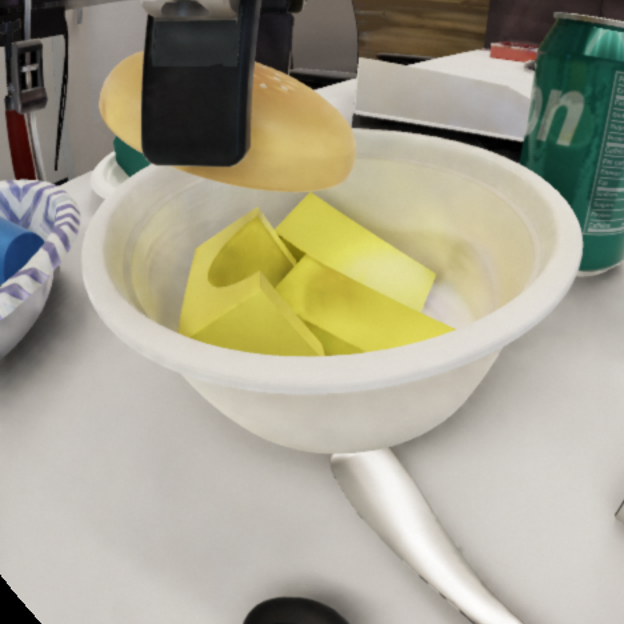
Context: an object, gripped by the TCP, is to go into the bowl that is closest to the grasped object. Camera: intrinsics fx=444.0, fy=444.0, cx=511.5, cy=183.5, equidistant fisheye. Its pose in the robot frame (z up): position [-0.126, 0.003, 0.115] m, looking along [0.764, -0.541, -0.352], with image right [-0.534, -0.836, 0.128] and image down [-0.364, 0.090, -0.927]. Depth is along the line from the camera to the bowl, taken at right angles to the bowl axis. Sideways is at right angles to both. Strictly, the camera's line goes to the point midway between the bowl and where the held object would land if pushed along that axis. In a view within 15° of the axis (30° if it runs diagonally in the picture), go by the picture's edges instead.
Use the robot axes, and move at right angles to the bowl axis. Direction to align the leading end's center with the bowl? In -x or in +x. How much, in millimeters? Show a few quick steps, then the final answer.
Move right ≈ 29.7 mm, along [-0.06, -1.00, 0.00]
Move away from the camera ≈ 2.4 mm, along [1.00, -0.06, 0.00]
x: 29.7 × -0.06 + 2.4 × 1.0 = 0.6 mm
Final answer: +x, 0.6 mm

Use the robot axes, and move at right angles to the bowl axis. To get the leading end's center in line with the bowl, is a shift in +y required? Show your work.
Move right ≈ 29.7 mm, along [-0.06, -1.00, 0.00]
Move away from the camera ≈ 2.4 mm, along [1.00, -0.06, 0.00]
y: 29.7 × -1.0 + 2.4 × -0.06 = -29.8 mm
Final answer: no

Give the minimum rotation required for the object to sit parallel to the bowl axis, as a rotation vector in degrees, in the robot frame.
[-20, 2, 0]

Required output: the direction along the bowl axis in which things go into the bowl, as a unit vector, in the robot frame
[0.00, 0.00, -1.00]

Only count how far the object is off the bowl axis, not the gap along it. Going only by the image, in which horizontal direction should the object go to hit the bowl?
Rightward

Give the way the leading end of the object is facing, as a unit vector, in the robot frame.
[0.03, 0.33, -0.94]

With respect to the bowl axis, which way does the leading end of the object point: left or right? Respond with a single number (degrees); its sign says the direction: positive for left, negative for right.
20

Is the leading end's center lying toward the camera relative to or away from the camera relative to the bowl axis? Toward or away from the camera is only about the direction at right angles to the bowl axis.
toward

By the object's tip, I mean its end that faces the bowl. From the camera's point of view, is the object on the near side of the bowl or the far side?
The near side.
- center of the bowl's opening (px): (327, 194)
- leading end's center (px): (226, 131)
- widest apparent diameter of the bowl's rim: 452 px
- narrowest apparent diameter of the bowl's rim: 221 px
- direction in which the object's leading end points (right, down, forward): [-0.42, 0.89, 0.18]
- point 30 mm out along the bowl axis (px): (327, 97)

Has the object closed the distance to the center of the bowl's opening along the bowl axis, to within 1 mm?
no
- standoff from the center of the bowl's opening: 21.9 mm
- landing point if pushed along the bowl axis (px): (233, 205)
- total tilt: 20°
